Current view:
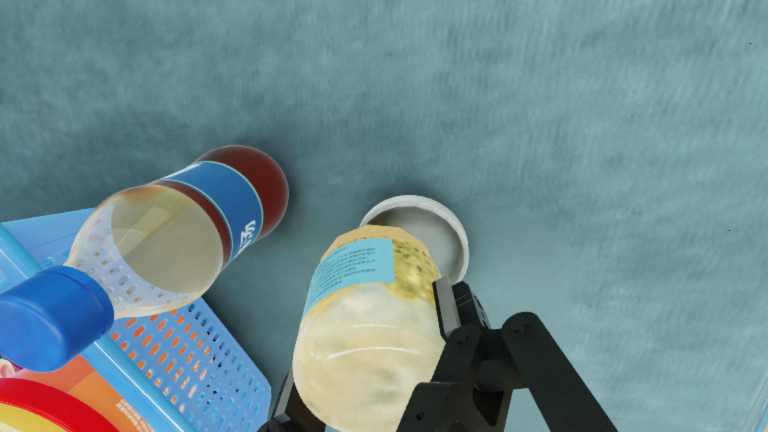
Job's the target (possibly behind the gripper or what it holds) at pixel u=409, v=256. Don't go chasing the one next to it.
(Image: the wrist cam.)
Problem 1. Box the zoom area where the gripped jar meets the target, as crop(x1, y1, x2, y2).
crop(280, 140, 560, 420)
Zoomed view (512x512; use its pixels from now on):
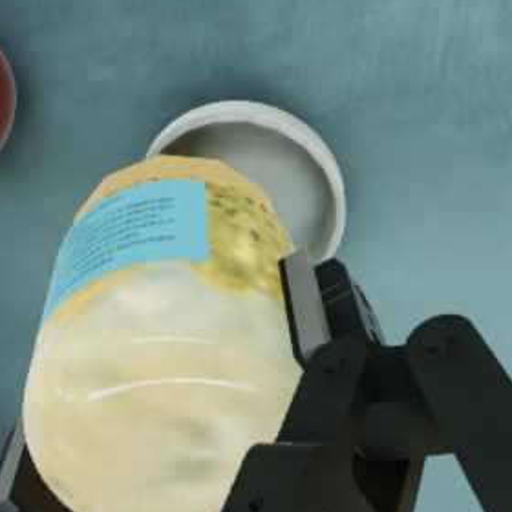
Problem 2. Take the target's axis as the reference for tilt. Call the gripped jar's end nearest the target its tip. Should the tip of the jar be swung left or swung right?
It should be swung right.
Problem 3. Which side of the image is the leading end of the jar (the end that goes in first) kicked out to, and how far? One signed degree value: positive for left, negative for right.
10°
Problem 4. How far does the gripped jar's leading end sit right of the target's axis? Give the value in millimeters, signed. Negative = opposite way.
-14.4
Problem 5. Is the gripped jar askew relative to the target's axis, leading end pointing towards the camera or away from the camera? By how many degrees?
towards, 1°
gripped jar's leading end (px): (177, 248)
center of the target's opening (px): (235, 212)
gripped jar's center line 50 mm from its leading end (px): (178, 370)
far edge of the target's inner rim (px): (212, 292)
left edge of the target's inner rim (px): (141, 186)
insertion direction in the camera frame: [0.16, -0.37, 0.91]
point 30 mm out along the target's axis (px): (225, 261)
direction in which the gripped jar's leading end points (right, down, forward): [-0.02, -0.44, 0.90]
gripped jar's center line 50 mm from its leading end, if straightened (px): (141, 358)
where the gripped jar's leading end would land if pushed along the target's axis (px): (191, 207)
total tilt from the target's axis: 11°
